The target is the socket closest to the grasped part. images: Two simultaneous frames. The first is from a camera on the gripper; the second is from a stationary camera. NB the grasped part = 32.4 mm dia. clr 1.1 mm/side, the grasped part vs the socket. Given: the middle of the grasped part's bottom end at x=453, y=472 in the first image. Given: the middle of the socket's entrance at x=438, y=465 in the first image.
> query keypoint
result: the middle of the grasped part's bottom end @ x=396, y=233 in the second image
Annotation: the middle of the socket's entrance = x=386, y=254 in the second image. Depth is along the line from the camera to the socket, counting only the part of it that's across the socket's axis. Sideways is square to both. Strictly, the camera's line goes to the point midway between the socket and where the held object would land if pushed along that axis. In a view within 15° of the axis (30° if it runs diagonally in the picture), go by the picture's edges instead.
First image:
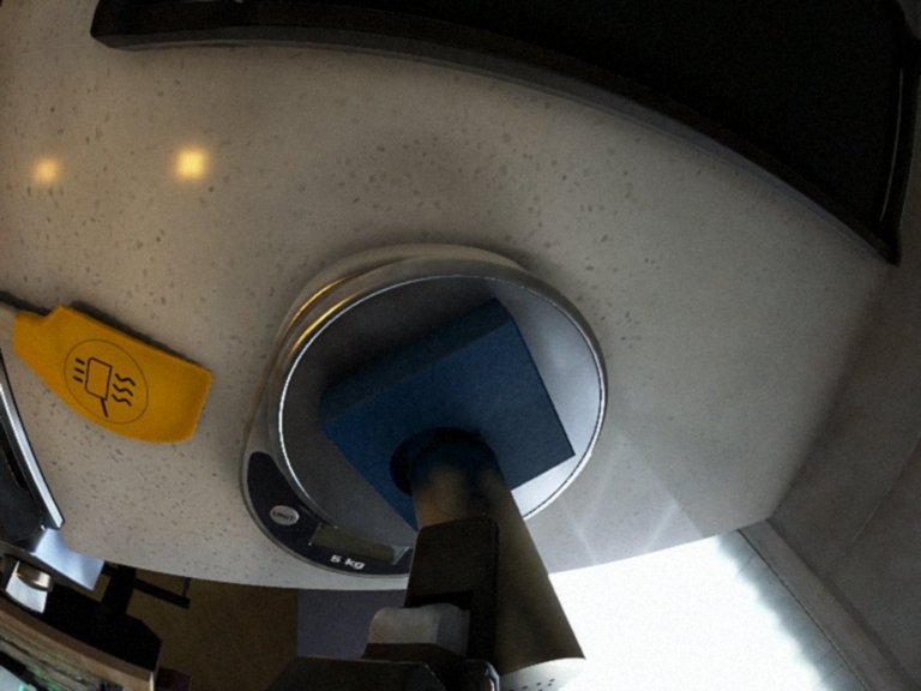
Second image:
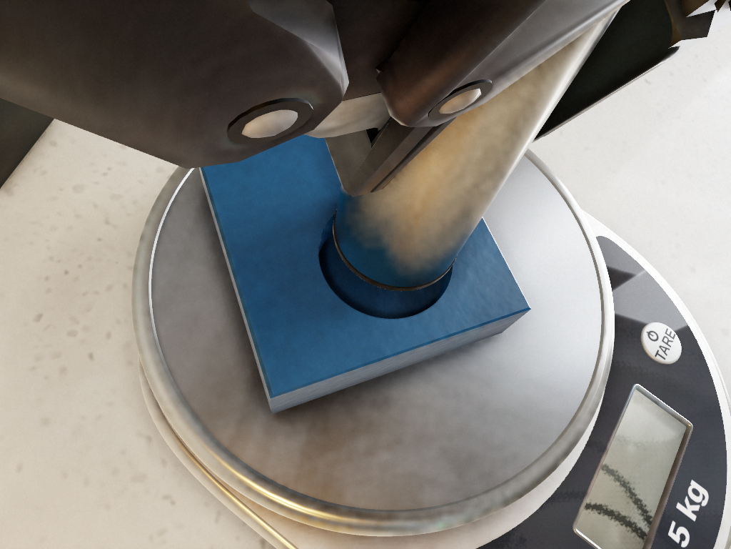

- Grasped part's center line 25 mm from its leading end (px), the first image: x=469, y=523
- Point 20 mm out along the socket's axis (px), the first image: x=448, y=505
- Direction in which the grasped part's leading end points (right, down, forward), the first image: [-0.21, -0.41, 0.89]
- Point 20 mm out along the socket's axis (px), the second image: x=403, y=212
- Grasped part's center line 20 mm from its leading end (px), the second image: x=414, y=187
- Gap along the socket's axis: 2.7 mm
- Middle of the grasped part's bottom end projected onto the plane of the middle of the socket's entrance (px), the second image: x=394, y=238
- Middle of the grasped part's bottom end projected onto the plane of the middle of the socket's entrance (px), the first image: x=452, y=467
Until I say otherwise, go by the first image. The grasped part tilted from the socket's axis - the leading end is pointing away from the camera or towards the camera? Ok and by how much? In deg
1° away
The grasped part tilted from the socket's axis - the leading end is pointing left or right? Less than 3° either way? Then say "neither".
neither
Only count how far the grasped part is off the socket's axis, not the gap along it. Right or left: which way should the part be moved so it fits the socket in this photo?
left
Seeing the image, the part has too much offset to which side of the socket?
The right
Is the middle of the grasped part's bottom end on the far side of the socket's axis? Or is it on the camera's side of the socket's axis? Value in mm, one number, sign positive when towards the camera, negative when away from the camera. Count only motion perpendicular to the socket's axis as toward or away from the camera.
-2.5
